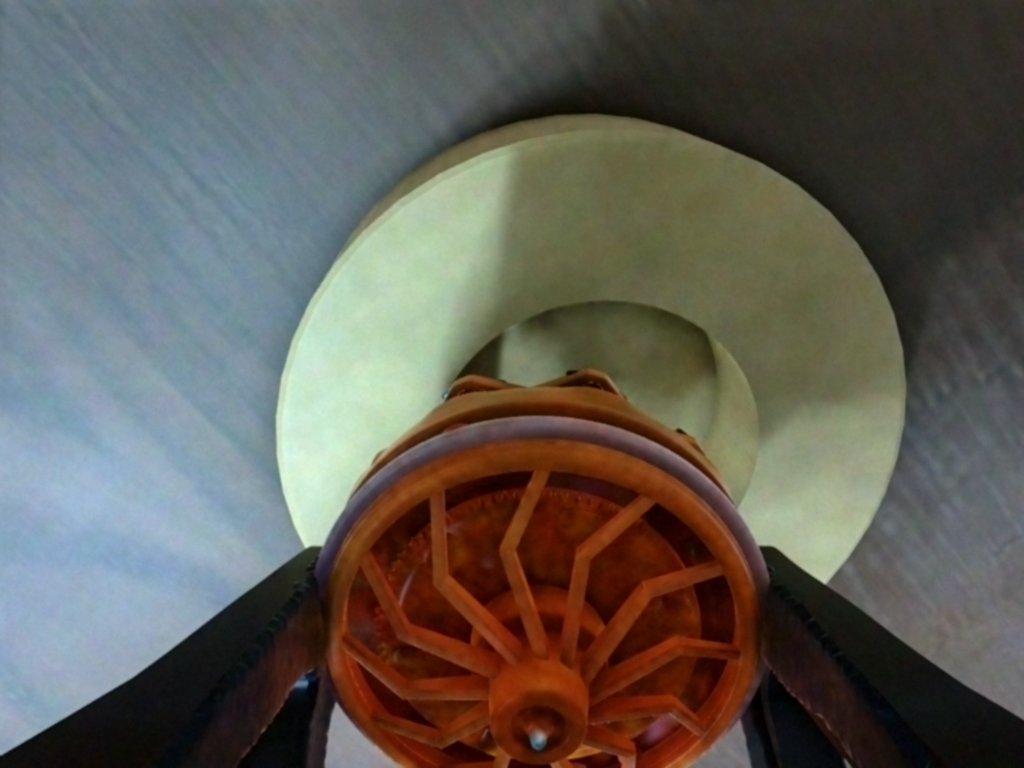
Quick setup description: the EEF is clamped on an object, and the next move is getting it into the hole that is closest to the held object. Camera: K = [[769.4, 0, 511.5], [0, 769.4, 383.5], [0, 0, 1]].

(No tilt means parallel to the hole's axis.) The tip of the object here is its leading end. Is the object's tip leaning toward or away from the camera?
It's leaning away from the camera.
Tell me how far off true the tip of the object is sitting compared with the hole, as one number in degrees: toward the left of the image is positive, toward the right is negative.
-5°
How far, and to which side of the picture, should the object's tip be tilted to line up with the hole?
5° to the left
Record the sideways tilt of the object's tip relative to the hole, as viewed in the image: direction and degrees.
Right, 5°
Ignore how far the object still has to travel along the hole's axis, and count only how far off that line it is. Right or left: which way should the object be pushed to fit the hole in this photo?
It should be pushed to the right.
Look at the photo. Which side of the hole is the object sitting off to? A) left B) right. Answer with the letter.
A
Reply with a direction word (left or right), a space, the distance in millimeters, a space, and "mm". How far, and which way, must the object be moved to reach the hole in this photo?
right 10.8 mm
